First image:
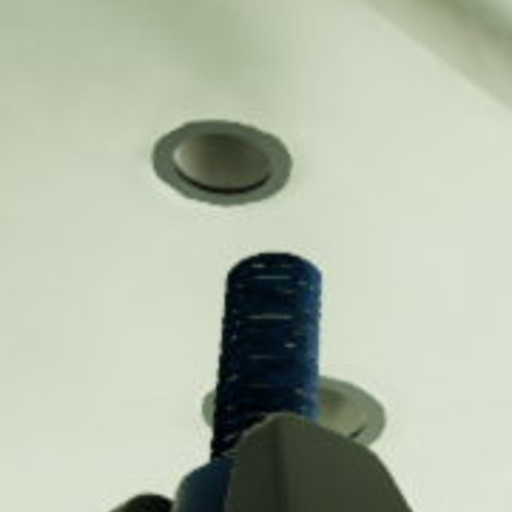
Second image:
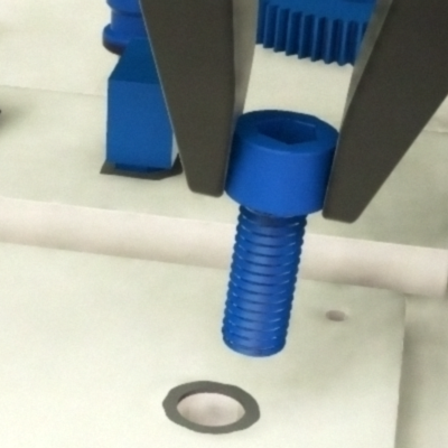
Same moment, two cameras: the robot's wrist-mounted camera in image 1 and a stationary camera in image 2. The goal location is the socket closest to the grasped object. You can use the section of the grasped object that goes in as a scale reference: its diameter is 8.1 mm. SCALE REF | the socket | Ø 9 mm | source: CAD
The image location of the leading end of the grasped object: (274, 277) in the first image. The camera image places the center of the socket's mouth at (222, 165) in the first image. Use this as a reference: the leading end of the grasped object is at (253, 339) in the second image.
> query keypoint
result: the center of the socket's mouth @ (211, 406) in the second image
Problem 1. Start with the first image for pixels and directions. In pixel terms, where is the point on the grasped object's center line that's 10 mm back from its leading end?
(267, 379)
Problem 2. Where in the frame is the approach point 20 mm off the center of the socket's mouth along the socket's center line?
(197, 354)
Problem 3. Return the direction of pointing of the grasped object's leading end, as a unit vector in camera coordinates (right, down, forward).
[0.00, -0.75, 0.66]
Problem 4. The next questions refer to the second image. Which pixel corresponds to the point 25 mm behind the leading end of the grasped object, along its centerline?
(282, 154)
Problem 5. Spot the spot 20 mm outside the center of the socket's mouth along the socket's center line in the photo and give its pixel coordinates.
(221, 273)
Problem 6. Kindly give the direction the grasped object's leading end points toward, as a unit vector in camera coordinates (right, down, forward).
[-0.09, 0.82, 0.56]
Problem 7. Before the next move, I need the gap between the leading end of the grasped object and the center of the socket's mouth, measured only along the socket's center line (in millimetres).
13 mm
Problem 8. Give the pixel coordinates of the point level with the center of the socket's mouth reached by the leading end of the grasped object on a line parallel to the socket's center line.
(244, 425)
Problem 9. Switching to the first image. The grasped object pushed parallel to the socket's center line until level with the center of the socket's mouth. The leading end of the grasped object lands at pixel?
(285, 158)
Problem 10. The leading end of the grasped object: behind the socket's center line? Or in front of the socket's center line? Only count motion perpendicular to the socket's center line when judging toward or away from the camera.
in front
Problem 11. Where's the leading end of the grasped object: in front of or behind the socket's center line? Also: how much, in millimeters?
in front, 2 mm
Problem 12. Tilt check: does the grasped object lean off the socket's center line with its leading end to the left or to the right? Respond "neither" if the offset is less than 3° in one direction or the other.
neither
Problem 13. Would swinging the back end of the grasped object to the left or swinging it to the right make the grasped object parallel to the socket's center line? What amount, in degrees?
left, 1°
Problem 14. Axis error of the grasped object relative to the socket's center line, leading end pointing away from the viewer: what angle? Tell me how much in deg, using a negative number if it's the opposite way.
3
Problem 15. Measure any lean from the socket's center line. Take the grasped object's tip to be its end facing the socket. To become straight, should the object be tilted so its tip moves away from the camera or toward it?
It should be tilted so its tip moves toward the camera.
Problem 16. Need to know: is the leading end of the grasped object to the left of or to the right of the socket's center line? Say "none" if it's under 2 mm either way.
right
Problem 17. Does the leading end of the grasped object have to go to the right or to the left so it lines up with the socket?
left
